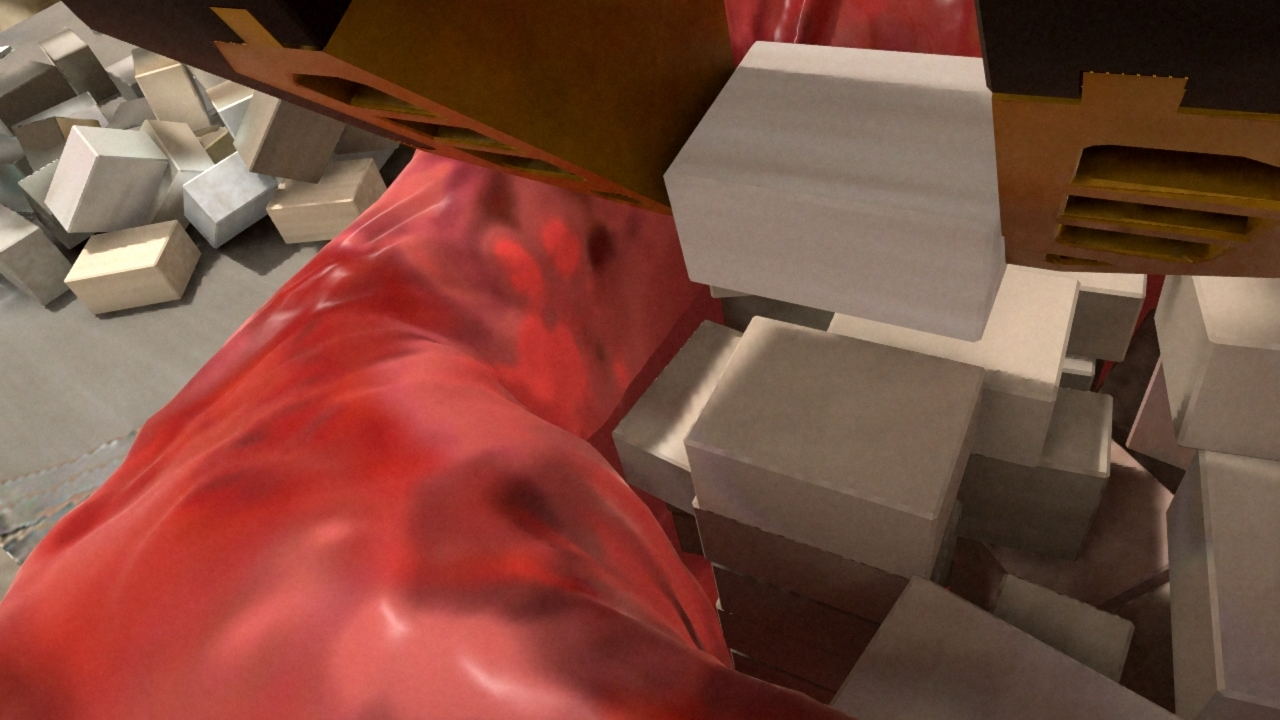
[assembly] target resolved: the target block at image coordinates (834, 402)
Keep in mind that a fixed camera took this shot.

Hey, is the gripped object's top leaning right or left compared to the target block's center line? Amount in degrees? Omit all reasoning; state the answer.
Left, 2 deg
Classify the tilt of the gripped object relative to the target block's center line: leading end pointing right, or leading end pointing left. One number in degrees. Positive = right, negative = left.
2
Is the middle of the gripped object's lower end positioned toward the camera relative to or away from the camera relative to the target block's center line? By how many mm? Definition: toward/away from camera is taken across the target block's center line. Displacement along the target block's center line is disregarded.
Away, 6.8 mm
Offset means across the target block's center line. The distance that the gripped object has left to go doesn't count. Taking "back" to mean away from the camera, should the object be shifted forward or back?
forward
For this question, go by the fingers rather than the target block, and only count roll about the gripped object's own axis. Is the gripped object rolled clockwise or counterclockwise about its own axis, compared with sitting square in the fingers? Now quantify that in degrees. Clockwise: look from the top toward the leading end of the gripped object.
Clockwise, 1 deg
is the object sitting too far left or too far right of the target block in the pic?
too far right
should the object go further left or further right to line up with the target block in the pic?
further left
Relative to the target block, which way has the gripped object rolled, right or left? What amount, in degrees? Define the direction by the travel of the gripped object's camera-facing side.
Left, 1 deg
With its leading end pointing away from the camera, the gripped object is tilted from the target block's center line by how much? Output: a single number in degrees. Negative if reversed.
4
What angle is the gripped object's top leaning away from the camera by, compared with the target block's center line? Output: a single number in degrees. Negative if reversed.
-4
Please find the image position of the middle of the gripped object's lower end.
[859, 235]
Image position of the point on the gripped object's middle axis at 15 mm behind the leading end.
[856, 137]
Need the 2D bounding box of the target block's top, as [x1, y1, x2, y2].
[679, 311, 989, 520]
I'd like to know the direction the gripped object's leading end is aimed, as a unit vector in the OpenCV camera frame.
[0.22, 0.62, 0.75]
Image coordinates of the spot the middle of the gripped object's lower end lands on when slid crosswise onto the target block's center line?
[832, 272]
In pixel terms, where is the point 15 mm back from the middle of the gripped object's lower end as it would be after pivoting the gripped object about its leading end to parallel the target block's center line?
[861, 131]
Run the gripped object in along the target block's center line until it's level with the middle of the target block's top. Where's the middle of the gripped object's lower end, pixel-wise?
[857, 367]
